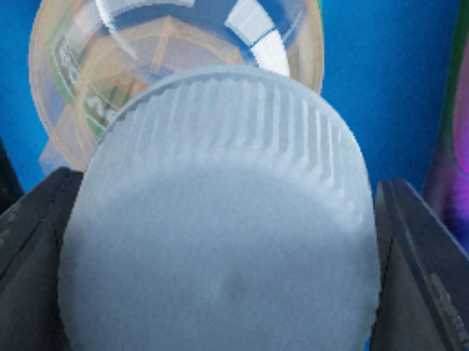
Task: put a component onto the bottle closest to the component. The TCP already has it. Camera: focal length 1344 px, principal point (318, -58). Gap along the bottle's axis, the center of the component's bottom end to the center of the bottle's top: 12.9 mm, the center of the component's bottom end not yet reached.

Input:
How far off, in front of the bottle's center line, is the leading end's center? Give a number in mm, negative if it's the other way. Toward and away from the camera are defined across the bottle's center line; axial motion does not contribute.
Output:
3.3
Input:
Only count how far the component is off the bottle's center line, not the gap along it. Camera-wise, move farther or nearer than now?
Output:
Farther
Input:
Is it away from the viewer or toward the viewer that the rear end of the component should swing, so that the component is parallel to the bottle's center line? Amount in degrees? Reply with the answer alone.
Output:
0 degrees
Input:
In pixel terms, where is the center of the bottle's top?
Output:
(149, 166)
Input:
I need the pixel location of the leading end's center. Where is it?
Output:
(228, 199)
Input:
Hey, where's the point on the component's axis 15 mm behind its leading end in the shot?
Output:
(221, 259)
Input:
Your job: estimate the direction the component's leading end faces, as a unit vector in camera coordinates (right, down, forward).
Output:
[-0.02, -0.22, 0.98]
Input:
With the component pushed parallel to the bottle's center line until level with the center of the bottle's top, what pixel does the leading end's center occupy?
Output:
(233, 155)
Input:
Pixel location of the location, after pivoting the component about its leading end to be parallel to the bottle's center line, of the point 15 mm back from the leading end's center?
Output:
(221, 259)
